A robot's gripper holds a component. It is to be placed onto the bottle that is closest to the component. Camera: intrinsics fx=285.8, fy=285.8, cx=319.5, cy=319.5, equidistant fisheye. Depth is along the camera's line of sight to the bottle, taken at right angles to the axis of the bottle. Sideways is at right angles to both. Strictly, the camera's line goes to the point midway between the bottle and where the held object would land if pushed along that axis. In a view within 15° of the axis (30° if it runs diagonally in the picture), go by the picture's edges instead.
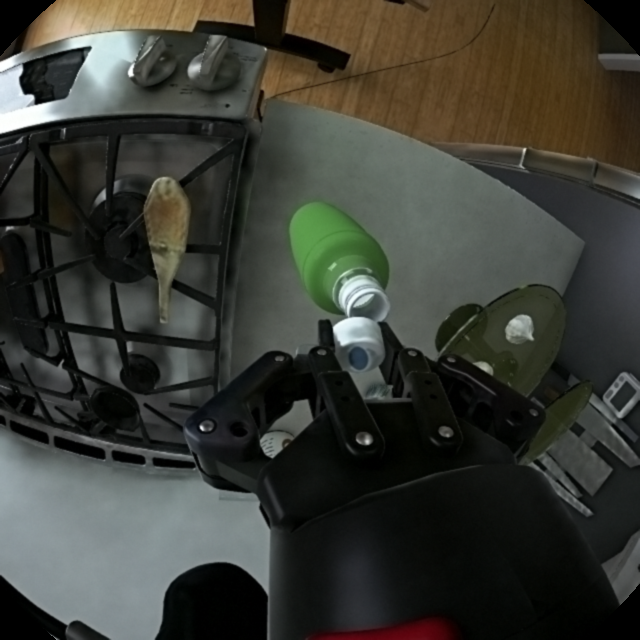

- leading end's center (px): (355, 335)
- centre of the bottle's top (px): (370, 311)
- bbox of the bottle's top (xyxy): [348, 291, 390, 329]
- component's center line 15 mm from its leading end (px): (358, 356)
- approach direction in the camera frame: [-0.17, -0.52, 0.83]
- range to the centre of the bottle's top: 16.6 cm
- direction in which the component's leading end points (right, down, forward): [-0.03, -0.69, 0.72]
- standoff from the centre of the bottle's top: 7 mm
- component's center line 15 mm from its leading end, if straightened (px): (362, 351)
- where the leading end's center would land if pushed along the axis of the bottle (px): (352, 329)

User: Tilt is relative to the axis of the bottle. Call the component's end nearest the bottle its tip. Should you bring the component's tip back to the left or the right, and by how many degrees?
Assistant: The left, 12.7°

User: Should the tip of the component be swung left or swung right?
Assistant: It should be swung left.

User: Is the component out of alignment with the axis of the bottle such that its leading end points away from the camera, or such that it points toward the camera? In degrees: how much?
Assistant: toward, 6.6°

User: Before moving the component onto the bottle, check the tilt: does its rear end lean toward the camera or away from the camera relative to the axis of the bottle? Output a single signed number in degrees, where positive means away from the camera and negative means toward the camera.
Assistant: 6.6

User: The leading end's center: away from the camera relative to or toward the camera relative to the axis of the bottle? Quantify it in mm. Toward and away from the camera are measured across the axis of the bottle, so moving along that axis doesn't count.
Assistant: away, 5 mm
